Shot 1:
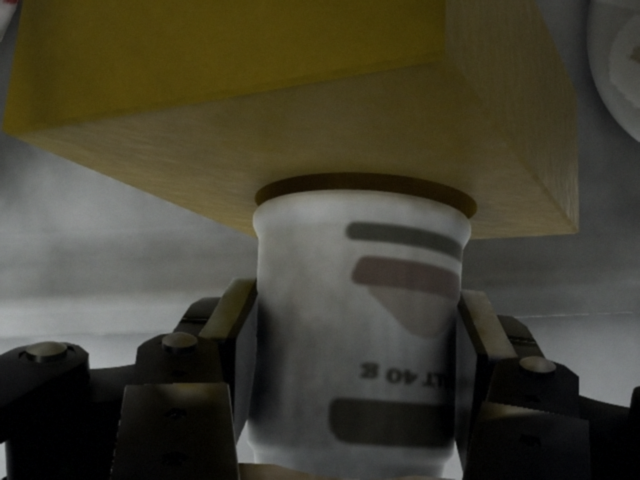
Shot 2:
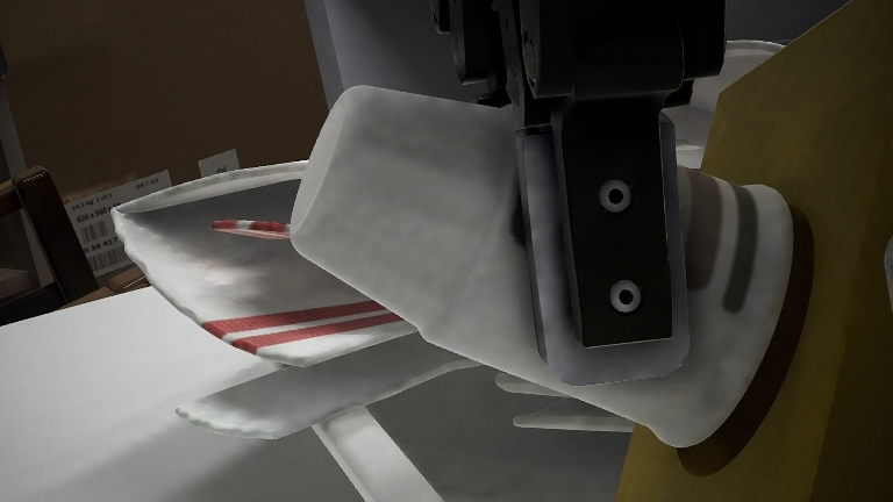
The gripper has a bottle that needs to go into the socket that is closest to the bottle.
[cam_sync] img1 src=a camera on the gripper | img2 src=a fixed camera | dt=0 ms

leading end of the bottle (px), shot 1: [361, 220]
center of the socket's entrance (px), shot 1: [364, 207]
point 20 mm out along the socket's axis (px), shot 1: [360, 304]
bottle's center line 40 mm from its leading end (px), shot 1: [350, 424]
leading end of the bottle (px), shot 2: [726, 318]
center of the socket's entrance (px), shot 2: [740, 339]
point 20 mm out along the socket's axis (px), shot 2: [626, 297]
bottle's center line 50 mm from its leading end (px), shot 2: [434, 208]
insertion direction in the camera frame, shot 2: [0.92, 0.34, 0.21]
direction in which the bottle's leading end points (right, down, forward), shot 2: [0.92, 0.34, 0.21]
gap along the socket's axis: 3.4 mm
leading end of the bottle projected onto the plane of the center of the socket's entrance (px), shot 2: [745, 325]
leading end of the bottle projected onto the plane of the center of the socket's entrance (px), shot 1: [362, 204]

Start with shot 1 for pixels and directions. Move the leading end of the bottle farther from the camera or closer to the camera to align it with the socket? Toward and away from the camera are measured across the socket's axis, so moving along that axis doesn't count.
farther

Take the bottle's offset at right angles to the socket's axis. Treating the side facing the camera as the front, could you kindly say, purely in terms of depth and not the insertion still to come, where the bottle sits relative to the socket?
In front of it
